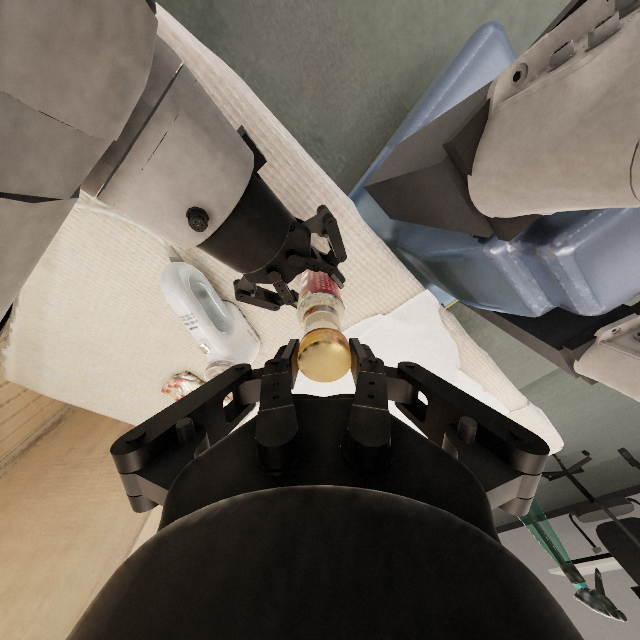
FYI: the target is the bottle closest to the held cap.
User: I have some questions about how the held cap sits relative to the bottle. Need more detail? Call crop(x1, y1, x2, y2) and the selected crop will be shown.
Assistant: crop(270, 290, 370, 390)
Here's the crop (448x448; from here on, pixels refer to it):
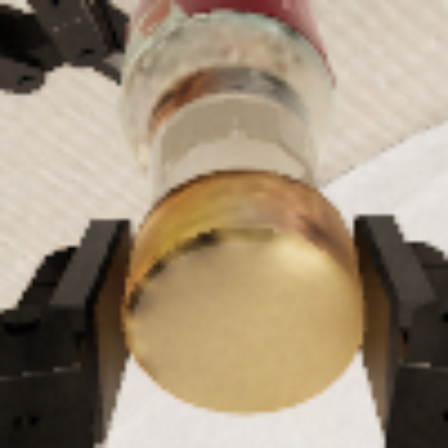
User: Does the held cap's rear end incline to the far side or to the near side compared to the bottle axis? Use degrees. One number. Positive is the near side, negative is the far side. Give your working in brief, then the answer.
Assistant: Leading end at (243, 262)
10 mm back along its center line: (243, 297)
If it were straight, that would be at (247, 299)
The difference has a component of 1.5 px to the near side
At about 4.42 px/mm, that's 1.5 / 4.42 = 0.3 mm
Its rear end leans asin(0.3 / 10) = 2° that way, so its leading end points to the far side
So: 2
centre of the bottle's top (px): (235, 202)
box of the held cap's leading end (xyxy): [132, 166, 355, 346]
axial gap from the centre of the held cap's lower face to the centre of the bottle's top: 23.4 mm
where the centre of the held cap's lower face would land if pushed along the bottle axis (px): (236, 189)
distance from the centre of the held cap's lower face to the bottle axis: 3.3 mm
